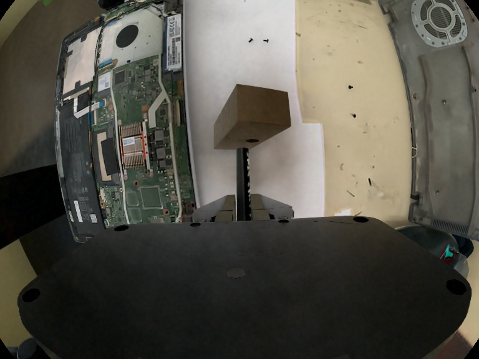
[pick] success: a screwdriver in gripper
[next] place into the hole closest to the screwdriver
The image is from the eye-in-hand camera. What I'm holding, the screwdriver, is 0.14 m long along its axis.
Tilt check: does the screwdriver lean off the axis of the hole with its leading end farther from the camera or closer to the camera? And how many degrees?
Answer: farther, 5°
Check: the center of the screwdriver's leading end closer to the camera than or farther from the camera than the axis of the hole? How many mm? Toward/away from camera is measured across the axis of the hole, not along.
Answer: Unclear from this view: probably between 10 mm closer and 3 mm farther. A closer look or another angle would help.
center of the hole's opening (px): (252, 140)
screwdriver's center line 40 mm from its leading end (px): (244, 203)
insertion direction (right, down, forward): [-0.02, -1.00, 0.04]
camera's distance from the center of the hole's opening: 14.8 cm
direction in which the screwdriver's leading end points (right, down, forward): [-0.03, -0.99, 0.13]
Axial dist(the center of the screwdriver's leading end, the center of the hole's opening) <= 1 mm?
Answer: no
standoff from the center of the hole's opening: 6 mm
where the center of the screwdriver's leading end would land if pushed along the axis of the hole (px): (242, 141)
